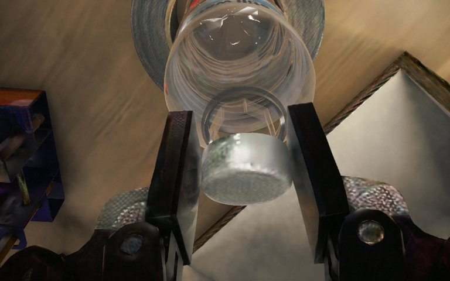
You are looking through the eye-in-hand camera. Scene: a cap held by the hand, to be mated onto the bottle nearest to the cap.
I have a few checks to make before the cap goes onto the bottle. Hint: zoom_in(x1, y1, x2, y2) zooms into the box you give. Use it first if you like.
zoom_in(160, 90, 320, 250)
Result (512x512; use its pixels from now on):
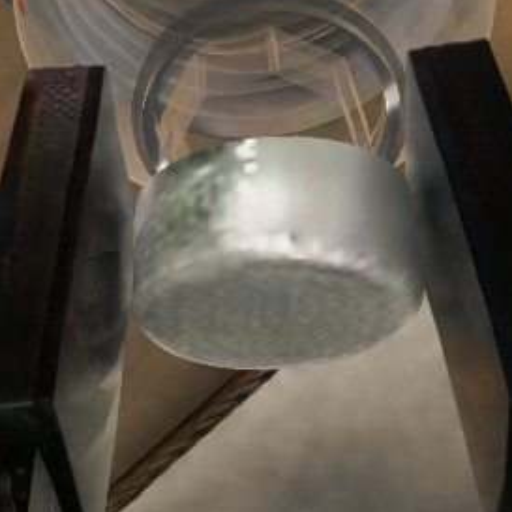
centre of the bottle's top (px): [266, 159]
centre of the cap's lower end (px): [272, 210]
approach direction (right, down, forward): [-0.01, -0.51, 0.86]
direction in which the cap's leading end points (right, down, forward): [-0.05, -0.86, 0.51]
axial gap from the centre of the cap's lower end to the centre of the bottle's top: 9.0 mm
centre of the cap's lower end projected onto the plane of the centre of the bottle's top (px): [267, 160]
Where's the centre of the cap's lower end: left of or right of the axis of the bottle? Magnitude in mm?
right, 0.1 mm
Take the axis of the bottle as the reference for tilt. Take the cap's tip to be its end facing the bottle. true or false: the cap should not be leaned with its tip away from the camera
false
